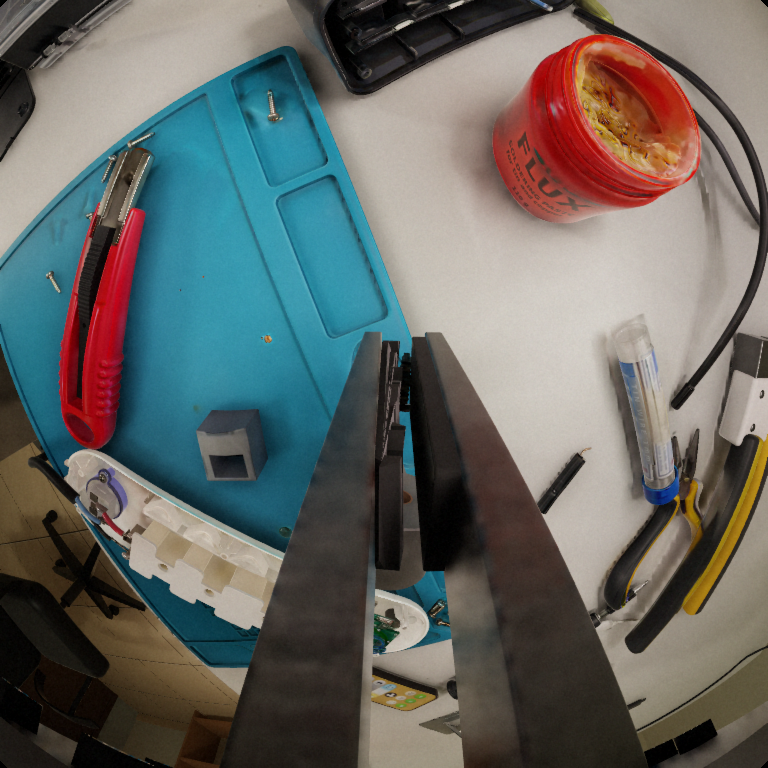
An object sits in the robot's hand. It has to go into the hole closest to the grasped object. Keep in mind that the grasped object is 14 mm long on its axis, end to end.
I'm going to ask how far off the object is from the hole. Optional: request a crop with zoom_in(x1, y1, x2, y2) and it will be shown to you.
zoom_in(310, 290, 560, 540)
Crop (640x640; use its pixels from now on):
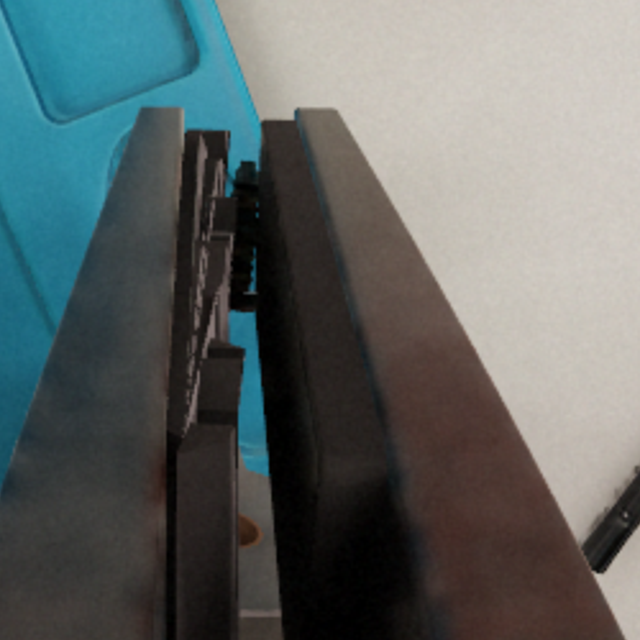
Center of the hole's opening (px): [224, 527]
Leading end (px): [234, 311]
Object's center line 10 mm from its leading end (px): [247, 201]
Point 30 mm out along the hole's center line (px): [300, 231]
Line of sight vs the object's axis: 84°
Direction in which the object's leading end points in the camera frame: [-0.11, 0.99, 0.03]
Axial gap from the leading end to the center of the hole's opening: 20.6 mm
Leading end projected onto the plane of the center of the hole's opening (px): [189, 501]
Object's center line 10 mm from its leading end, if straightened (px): [259, 206]
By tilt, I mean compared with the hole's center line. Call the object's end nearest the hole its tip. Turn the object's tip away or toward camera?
away
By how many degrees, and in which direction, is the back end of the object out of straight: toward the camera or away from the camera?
13°, away from the camera
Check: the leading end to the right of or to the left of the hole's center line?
Left
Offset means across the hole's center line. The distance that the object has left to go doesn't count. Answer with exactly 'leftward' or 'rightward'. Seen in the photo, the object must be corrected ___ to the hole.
rightward
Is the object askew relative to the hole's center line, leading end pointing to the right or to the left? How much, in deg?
Right, 7°
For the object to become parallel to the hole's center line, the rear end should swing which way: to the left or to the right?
Right
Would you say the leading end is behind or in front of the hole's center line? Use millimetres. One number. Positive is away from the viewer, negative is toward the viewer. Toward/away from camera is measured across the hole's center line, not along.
3.2
